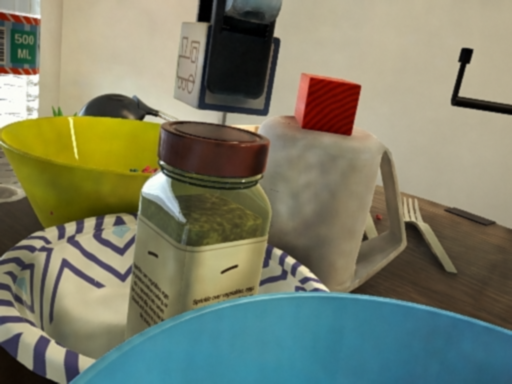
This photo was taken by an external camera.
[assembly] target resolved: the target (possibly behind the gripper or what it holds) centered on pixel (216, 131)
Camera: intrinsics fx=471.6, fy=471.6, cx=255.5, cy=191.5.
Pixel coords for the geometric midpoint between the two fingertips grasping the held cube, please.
(223, 91)

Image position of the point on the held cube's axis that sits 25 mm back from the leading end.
(227, 42)

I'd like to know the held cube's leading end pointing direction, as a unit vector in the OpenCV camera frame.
[-0.16, 0.95, 0.27]

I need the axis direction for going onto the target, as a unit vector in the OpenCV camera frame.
[-0.15, 0.95, 0.28]

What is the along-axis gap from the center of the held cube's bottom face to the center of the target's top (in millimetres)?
8.9 mm

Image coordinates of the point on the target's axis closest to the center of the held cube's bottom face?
(219, 109)

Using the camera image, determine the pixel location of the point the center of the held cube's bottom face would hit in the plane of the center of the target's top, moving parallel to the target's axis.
(215, 129)

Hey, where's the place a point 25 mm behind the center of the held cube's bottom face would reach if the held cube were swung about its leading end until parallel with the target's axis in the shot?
(227, 42)

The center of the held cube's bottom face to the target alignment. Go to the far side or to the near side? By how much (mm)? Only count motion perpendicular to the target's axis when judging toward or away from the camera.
Unclear from this view: probably between 9.0 mm to the near side and 1.0 mm to the far side. A closer look or another angle would help.

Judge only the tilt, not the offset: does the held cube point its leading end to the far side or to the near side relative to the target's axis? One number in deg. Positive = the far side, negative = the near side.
-1

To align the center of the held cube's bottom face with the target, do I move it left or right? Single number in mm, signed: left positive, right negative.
-0.2

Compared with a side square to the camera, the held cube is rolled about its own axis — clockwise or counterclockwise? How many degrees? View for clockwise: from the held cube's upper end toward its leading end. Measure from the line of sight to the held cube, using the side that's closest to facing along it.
Counterclockwise, 24 deg
